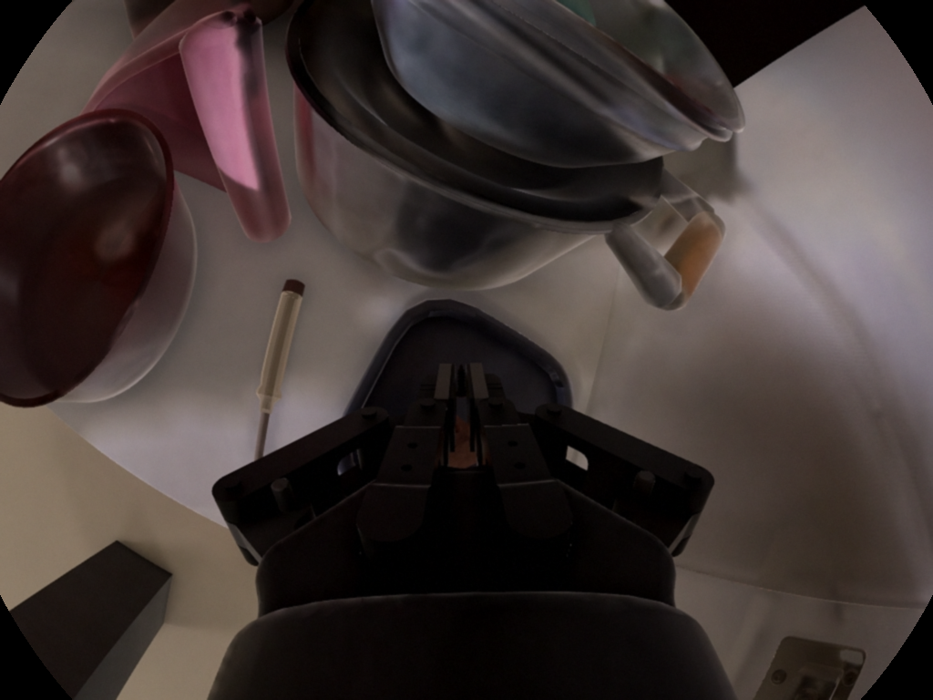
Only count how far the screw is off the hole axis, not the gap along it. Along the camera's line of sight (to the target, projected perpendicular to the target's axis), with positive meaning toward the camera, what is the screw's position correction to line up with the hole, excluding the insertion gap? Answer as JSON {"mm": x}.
{"mm": 3}

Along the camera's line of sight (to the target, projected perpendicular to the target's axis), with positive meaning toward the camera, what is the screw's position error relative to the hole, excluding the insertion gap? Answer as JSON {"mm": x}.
{"mm": -3}

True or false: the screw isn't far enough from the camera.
False

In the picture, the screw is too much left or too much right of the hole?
Too much right

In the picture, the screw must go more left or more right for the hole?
More left

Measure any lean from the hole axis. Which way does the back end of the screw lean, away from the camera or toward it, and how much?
Away from the camera, 15.1 degrees.

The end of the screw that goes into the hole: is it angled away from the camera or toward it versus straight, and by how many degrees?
Toward the camera, 15.1°

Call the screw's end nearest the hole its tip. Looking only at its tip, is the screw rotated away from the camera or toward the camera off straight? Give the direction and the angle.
Toward the camera, 15.1°
